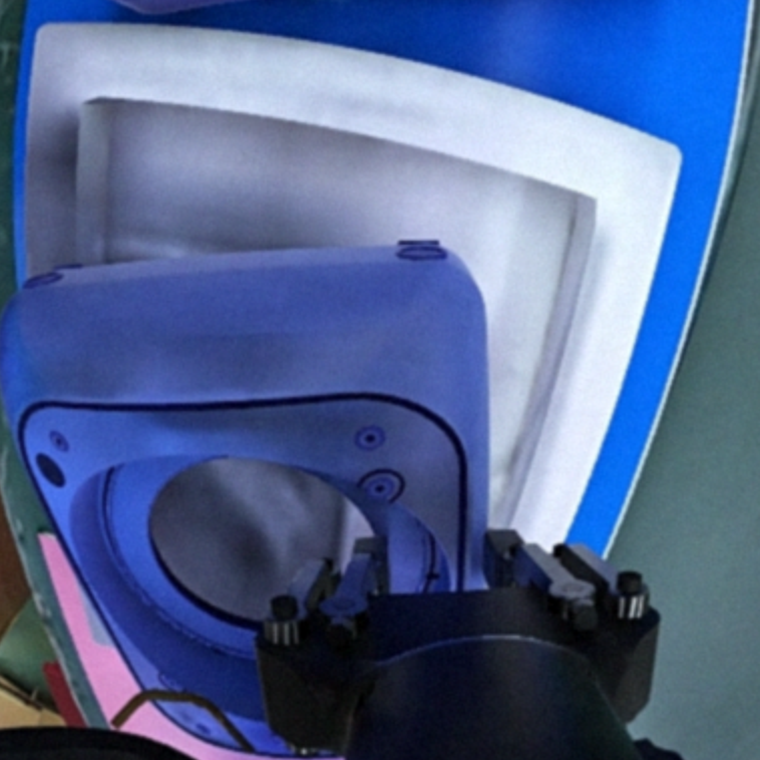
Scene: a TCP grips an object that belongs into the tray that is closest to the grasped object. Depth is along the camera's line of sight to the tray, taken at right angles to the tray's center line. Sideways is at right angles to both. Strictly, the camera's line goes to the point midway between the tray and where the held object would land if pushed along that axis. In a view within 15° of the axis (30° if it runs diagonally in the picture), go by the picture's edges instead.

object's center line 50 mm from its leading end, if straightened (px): (244, 612)
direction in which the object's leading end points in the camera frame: [-0.07, -0.43, 0.90]
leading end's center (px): (272, 525)
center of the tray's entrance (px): (290, 465)
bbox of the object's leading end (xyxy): [17, 233, 490, 675]
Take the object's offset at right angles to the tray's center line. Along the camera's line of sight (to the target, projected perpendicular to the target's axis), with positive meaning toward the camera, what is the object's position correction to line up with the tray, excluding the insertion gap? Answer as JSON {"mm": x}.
{"mm": 21}
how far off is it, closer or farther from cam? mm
farther, 21 mm
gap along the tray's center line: 18 mm
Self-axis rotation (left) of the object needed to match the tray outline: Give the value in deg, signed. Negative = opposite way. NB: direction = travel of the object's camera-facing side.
-11
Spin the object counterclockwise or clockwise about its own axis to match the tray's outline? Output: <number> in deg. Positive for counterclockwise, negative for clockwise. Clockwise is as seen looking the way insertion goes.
-11
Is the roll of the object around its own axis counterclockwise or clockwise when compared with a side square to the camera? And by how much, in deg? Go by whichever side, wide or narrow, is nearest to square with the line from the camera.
counterclockwise, 20°
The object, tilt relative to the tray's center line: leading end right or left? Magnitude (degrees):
left, 3°
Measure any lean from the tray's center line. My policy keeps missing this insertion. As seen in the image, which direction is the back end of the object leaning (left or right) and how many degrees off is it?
Right, 3 degrees
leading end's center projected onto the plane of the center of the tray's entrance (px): (280, 500)
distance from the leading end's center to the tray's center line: 21 mm
